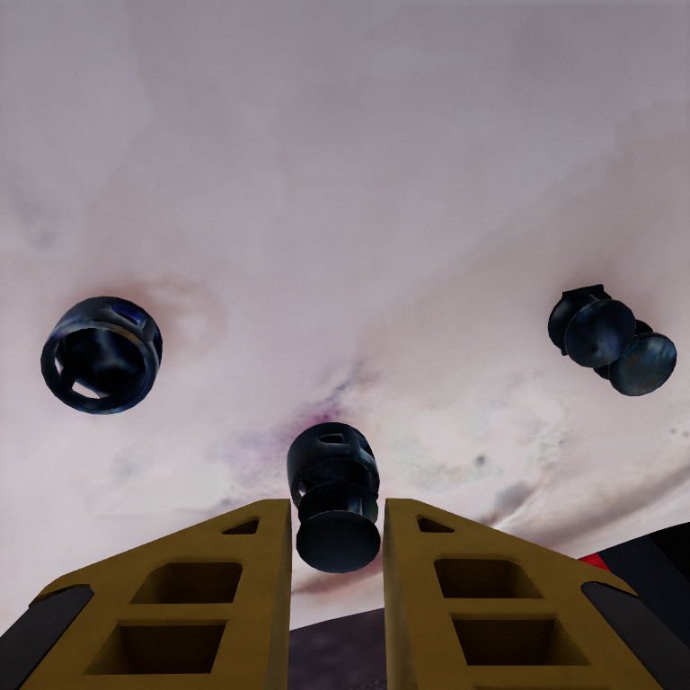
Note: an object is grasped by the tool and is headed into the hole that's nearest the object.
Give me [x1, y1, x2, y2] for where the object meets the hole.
[220, 420, 390, 590]
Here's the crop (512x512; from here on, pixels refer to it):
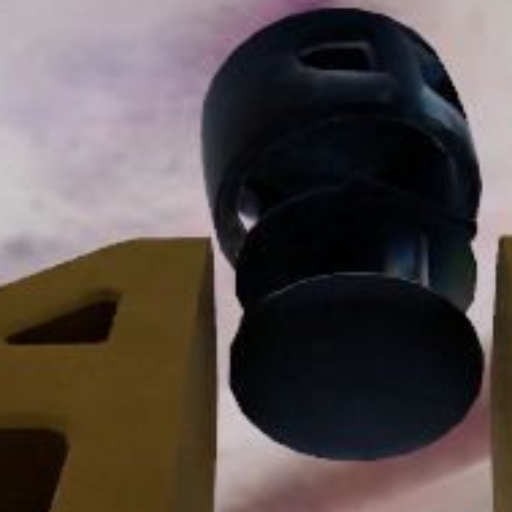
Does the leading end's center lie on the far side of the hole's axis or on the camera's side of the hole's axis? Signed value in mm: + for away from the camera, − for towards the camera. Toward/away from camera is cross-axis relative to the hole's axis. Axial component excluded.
-2.7
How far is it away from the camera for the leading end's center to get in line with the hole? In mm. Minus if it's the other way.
2.7
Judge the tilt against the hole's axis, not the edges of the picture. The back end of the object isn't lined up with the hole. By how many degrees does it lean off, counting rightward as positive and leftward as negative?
-10°
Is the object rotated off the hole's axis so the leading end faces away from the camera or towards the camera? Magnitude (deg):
Towards, 4°
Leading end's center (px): (355, 268)
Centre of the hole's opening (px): (350, 211)
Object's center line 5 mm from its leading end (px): (356, 342)
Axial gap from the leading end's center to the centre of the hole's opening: 7.7 mm
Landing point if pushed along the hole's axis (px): (334, 178)
